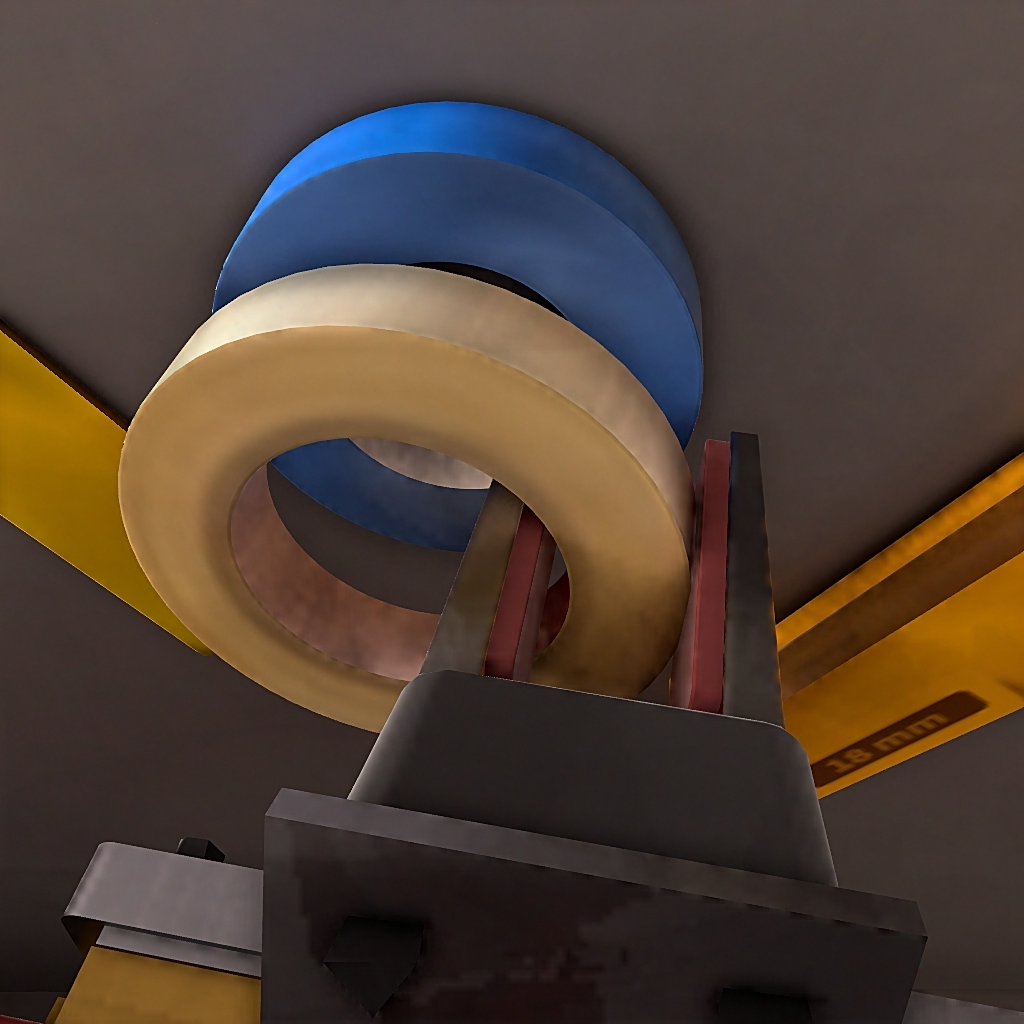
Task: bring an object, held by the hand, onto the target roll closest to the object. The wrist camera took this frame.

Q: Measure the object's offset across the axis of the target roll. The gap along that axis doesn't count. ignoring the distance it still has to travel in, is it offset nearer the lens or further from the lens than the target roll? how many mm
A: further from the lens, 5.0 mm

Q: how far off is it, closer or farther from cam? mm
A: farther, 5.0 mm

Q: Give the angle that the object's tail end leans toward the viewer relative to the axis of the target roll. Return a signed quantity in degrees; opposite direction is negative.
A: 1

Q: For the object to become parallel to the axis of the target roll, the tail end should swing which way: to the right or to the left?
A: right

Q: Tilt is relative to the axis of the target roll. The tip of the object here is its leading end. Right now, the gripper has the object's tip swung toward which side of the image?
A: Right

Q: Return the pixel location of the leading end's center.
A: [422, 505]

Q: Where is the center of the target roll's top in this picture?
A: [454, 387]

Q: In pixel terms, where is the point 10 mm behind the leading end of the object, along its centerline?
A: [404, 558]

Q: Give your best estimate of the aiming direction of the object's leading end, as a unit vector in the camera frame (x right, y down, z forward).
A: [0.17, -0.67, 0.72]

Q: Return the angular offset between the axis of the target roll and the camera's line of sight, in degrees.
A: 39

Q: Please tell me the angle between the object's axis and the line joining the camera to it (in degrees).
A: 45

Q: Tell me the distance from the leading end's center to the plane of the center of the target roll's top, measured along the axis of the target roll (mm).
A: 19.9

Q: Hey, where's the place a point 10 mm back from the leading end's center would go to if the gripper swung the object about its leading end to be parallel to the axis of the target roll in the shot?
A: [409, 560]

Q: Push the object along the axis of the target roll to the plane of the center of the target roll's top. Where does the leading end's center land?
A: [446, 412]
